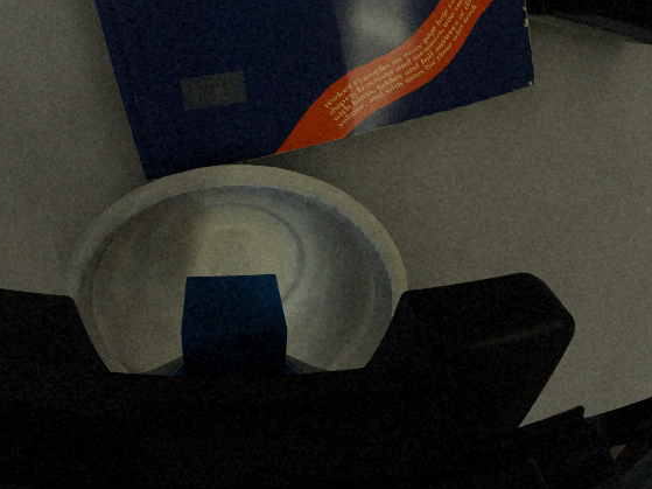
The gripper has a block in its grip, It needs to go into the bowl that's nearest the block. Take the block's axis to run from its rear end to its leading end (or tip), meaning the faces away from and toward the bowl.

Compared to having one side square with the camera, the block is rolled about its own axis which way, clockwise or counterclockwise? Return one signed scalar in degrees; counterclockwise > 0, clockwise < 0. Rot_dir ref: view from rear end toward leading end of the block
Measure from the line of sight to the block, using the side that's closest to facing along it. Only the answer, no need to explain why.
-1
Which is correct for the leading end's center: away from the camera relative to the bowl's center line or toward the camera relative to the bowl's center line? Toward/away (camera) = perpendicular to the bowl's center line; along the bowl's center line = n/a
toward
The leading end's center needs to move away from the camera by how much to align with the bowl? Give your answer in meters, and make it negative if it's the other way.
0.0188
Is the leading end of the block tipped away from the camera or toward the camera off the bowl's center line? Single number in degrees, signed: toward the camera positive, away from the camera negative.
1
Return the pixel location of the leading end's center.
[232, 342]
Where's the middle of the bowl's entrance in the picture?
[235, 328]
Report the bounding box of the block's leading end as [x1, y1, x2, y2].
[186, 272, 275, 396]
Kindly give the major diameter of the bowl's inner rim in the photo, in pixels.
313
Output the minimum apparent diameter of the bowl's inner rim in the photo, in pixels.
238
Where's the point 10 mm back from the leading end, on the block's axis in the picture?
[233, 360]
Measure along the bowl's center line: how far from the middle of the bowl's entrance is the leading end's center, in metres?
0.0311 m
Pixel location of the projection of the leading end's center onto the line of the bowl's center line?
[238, 377]
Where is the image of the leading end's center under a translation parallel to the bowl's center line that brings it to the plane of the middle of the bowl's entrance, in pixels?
[230, 295]
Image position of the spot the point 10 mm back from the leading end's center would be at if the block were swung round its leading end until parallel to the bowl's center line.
[233, 360]
